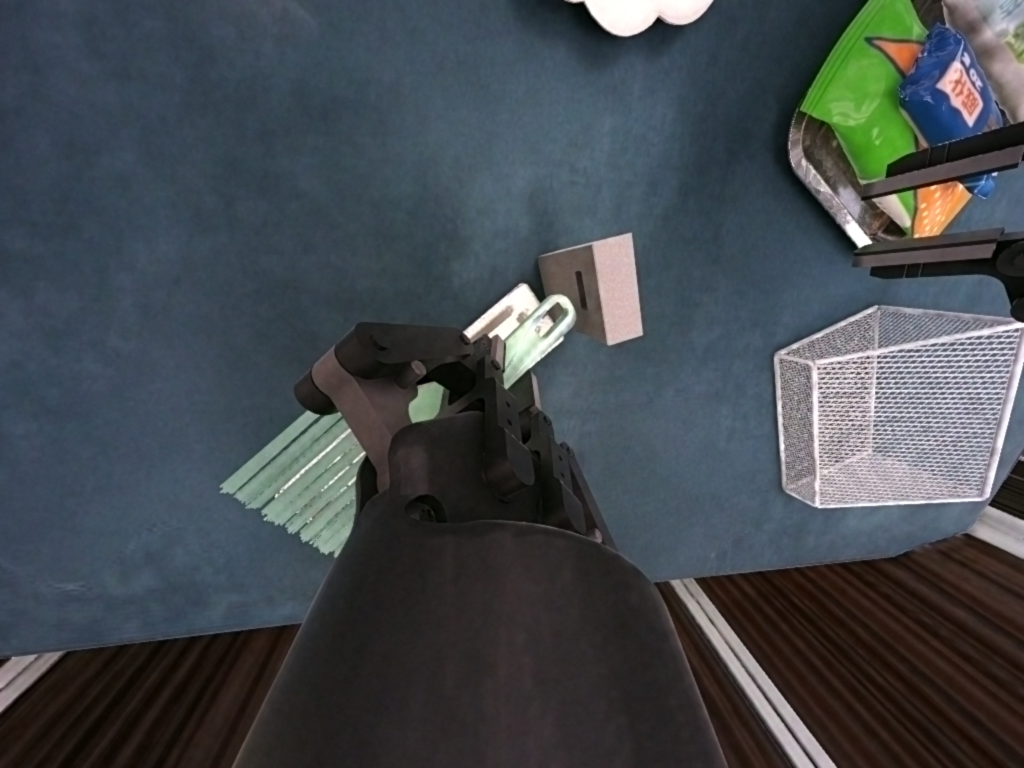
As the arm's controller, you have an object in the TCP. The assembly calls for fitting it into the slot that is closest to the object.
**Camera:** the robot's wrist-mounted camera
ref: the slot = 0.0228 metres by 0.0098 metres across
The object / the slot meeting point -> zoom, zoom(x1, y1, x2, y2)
zoom(470, 230, 620, 380)
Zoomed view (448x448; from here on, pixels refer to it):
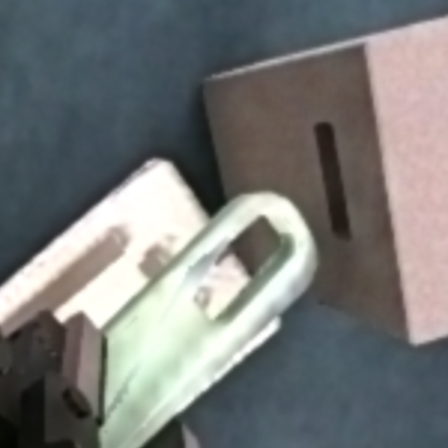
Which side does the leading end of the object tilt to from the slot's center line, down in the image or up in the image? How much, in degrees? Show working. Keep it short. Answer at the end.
Leading end at [294, 217]
30 mm back along its center line: [184, 322]
If it were straight, that would be at [149, 261]
The difference has a component of 68.5 px down in the image
At about 5.22 px/mm, that's 68.5 / 5.22 = 13.1 mm
Its tail end leans asin(13.1 / 30) = 26° that way, so its leading end points up in the image
So: 26 degrees up
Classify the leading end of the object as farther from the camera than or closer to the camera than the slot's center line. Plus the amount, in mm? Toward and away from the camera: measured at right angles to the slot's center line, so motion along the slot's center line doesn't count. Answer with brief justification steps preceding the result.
Leading end at [294, 217], slot at [332, 182]
Gap along the axis ≈ 9.4 mm
Pushed straight in, it lands at [339, 204]
Its miss has a component of 1.7 px closer to the camera
Scale that way ≈ 1.87 px/mm
Offset = 1.7 / 1.87 = 0.9 mm
So: 0.9 mm closer
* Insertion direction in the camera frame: [0.95, -0.30, 0.07]
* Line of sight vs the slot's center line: 69 degrees
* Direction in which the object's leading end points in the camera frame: [0.72, -0.69, 0.05]
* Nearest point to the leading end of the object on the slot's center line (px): [288, 195]
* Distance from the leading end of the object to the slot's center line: 4.5 mm
